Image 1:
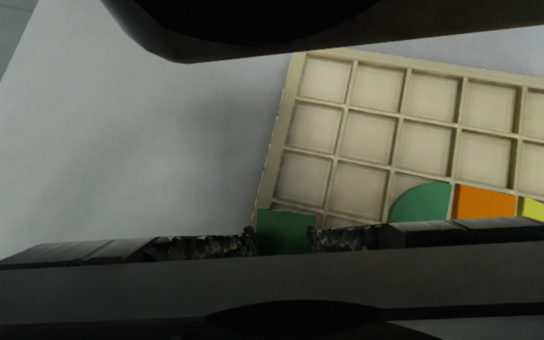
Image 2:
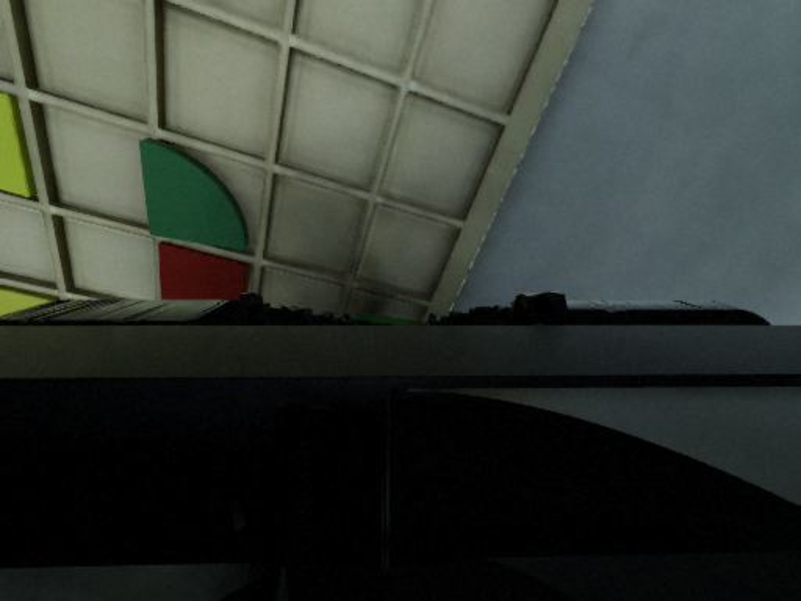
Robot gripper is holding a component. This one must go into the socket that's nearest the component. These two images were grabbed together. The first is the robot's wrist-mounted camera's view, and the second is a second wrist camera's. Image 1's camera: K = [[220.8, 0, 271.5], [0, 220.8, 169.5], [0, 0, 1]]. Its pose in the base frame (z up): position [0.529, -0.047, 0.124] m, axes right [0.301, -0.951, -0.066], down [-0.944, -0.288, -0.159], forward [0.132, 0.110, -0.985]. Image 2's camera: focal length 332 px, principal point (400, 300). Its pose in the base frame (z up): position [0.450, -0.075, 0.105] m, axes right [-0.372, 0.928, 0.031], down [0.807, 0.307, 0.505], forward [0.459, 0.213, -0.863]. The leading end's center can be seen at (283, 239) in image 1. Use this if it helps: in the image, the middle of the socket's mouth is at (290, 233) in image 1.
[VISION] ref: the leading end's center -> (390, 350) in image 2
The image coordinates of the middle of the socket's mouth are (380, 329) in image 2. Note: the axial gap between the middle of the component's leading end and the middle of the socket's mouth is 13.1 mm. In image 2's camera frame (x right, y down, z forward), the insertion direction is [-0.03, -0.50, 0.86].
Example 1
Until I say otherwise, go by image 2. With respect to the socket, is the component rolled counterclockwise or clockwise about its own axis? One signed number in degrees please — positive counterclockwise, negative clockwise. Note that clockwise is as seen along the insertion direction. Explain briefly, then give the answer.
Across its leading end, its midline runs from (350, 344) to (428, 355)
Matched to the socket, that would run from (351, 341) to (427, 358)
So it's rolled about 6° counterclockwise
=> 6
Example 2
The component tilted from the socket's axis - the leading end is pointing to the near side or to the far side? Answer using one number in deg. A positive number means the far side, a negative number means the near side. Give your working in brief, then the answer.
If it were straight, the component would be seen about 39° from end-on
It's seen about 38° from end-on
Its back end leans 39 - 38 = 1° to the near side, so its leading end points to the far side
=> 1
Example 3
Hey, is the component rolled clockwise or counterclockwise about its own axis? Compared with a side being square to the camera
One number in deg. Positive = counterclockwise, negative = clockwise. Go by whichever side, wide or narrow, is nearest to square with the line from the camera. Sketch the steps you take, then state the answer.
Across its leading end, its midline runs from (350, 344) to (428, 355)
Square to the camera, that would run from (350, 350) to (429, 349)
So it's rolled about 10° clockwise
=> -10
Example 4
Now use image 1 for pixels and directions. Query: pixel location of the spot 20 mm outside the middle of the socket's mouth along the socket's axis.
(291, 238)
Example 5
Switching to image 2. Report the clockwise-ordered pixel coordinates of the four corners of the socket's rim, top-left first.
(351, 287), (428, 307), (404, 365), (334, 350)
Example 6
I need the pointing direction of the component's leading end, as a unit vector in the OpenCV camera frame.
[-0.03, -0.50, 0.87]
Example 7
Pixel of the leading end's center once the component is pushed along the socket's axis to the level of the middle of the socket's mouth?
(389, 327)
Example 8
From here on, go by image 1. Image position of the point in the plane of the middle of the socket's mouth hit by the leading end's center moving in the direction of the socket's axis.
(283, 235)
